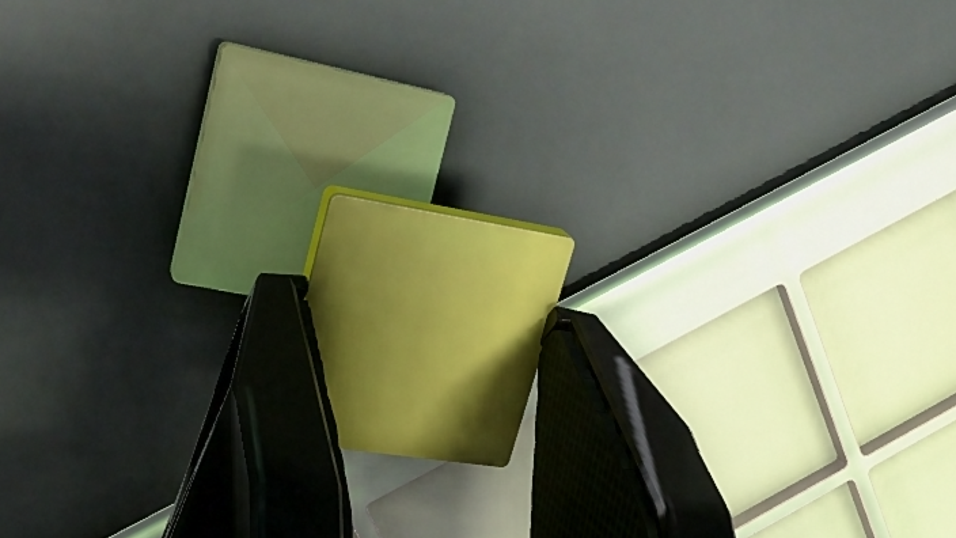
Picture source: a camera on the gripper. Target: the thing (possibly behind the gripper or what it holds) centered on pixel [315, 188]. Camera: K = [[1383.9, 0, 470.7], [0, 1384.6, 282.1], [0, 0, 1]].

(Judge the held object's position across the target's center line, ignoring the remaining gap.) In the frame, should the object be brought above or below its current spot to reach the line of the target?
Above

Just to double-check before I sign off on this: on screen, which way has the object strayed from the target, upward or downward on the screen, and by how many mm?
Downward, 12 mm

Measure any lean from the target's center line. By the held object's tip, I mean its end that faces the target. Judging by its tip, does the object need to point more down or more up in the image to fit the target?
down

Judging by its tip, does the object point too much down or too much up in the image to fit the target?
up

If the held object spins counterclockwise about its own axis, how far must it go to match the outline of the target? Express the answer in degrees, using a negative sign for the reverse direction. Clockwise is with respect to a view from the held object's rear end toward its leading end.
-0.4

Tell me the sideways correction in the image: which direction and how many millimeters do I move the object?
Left, 8 mm

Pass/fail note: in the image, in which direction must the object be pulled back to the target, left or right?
Left

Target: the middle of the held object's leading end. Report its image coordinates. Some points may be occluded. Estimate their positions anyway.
(416, 327)

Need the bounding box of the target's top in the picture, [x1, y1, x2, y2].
[169, 40, 458, 323]

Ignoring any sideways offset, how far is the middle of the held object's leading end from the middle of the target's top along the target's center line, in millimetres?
Hard to tell from nearly end-on: about 8 to 24 mm. A look from the side would help.

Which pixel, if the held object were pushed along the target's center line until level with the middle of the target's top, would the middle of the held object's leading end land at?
(385, 290)
